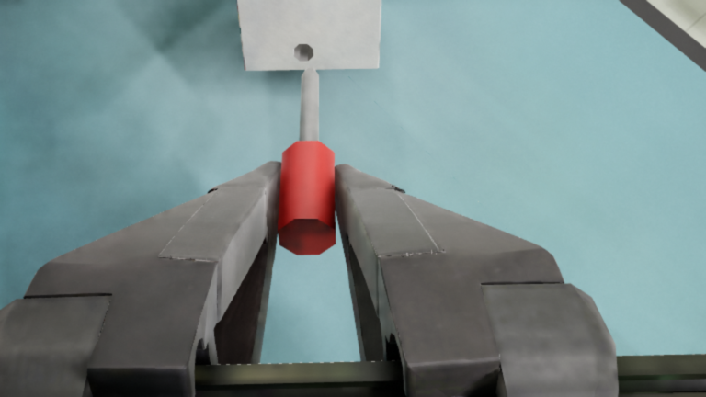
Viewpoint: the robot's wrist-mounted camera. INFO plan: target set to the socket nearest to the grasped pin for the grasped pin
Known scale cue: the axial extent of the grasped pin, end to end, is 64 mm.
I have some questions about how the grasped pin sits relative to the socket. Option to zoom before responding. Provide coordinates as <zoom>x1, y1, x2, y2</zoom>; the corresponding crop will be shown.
<zoom>180, 0, 390, 210</zoom>
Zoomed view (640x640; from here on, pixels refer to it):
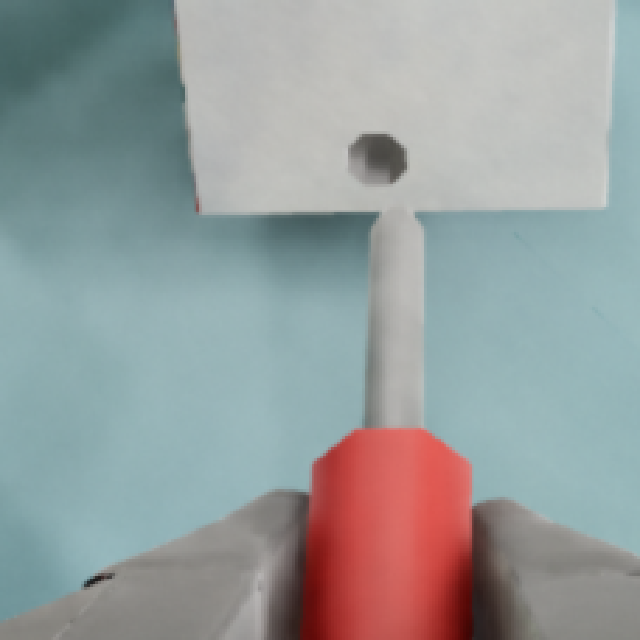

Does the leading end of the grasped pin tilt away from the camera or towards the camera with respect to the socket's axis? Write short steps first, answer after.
Leading end at (397,212)
50 mm back along its center line: (390,588)
If it were straight, that would be at (397,567)
The difference has a component of 21.7 px away from the camera
At about 9.19 px/mm, that's 21.7 / 9.19 = 2.4 mm
Its back end leans asin(2.4 / 50) = 3° that way, so its leading end points towards the camera
So: Towards

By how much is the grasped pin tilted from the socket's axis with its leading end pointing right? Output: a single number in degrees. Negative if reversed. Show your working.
Leading end at (397,212)
50 mm back along its center line: (390,588)
If it were straight, that would be at (397,567)
The difference has a component of 6.9 px left
At about 12.74 px/mm, that's 6.9 / 12.74 = 0.5 mm
Its back end leans asin(0.5 / 50) = 1° that way, so its leading end points right
So: 1

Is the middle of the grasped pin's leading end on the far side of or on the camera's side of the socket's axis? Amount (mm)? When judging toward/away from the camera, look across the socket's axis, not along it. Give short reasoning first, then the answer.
Leading end at (397,212), socket at (376,160)
Gap along the axis ≈ 21.9 mm
Pushed straight in, it lands at (397,95)
Its miss has a component of 65.3 px towards the camera
Scale that way ≈ 8.35 px/mm
Offset = 65.3 / 8.35 = 7.8 mm
So: Camera's side, 7.8 mm

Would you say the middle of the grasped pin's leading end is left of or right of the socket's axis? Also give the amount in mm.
Right, 2.2 mm

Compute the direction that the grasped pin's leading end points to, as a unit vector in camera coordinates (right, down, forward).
[-0.03, -0.73, 0.68]

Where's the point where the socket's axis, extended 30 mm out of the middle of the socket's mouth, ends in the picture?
(373,328)
